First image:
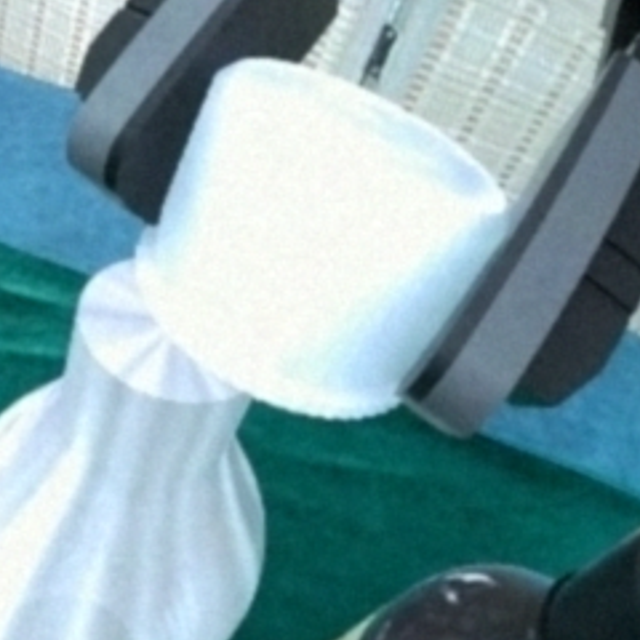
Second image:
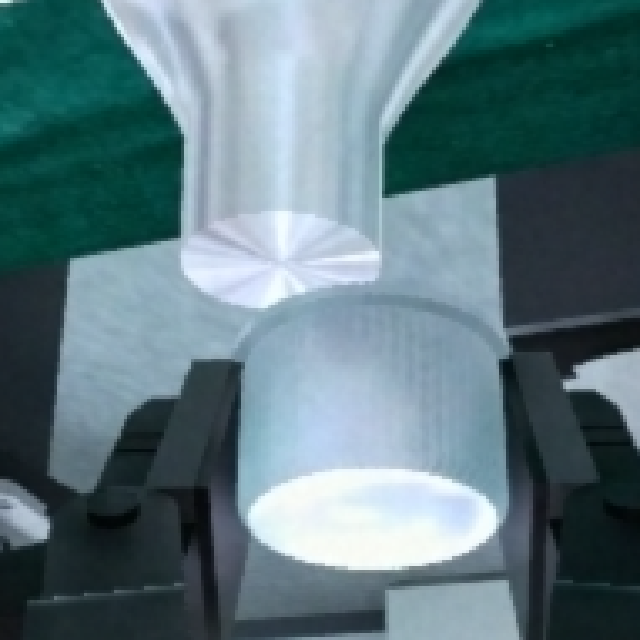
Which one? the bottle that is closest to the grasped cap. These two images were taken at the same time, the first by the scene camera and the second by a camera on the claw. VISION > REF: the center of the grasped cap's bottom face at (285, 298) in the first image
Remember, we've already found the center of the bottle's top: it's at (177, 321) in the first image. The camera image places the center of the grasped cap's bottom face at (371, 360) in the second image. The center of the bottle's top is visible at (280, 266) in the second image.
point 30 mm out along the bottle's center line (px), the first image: (247, 120)
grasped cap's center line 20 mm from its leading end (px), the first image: (366, 143)
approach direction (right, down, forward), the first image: [-0.30, 0.68, 0.67]
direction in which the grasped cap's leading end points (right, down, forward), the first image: [-0.36, 0.73, 0.58]
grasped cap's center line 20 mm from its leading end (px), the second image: (372, 507)
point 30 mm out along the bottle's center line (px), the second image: (275, 486)
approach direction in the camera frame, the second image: [0.01, -0.92, 0.40]
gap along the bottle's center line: 13.5 mm
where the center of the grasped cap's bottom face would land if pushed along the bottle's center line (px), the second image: (370, 265)
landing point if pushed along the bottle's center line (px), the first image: (248, 374)

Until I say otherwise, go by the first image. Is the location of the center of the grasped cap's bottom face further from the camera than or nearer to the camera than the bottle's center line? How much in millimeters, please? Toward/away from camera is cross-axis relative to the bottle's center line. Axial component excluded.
nearer, 3.9 mm

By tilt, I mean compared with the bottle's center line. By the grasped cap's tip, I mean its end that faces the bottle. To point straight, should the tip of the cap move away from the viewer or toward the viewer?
away

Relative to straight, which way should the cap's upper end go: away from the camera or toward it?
Its upper end should go toward the camera.

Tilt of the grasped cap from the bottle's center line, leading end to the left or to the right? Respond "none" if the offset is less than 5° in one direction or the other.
none

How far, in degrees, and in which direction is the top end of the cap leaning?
2° to the right
